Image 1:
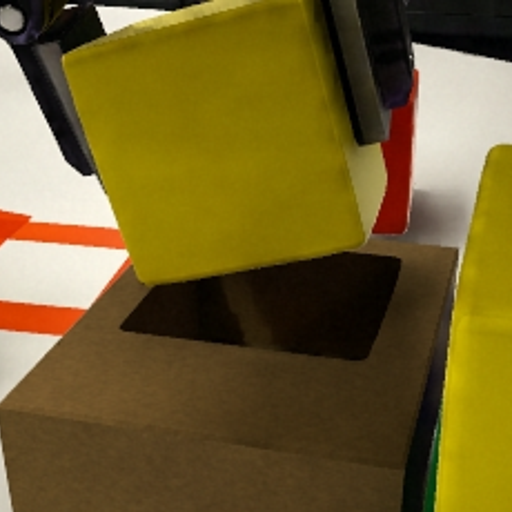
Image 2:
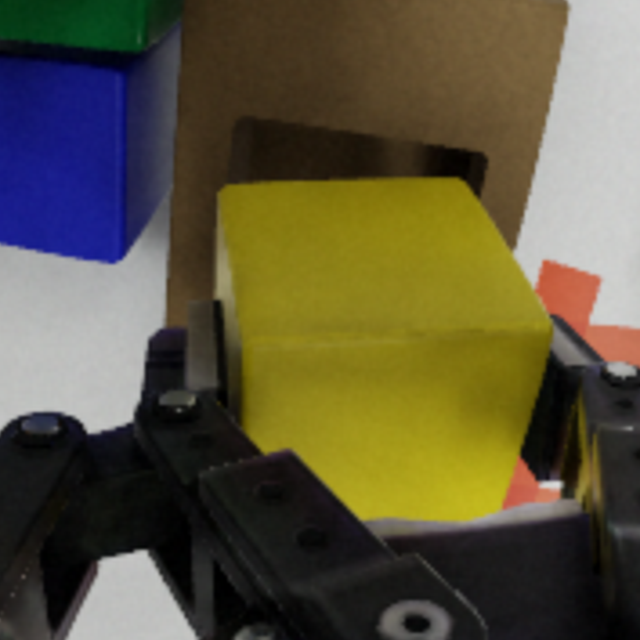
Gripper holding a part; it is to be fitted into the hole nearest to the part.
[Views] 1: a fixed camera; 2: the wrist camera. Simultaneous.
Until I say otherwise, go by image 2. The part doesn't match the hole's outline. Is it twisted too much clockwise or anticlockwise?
anticlockwise
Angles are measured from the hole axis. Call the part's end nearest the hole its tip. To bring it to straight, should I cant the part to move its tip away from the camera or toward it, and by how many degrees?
Tip away from the camera, 2°
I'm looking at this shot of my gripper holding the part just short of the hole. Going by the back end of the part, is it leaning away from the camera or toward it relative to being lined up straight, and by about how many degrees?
Away from the camera, 2°
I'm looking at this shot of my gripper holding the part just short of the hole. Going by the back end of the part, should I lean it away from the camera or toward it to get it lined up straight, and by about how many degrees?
Toward the camera, 2°
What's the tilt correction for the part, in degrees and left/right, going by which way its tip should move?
16° right
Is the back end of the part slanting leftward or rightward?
It slants rightward.
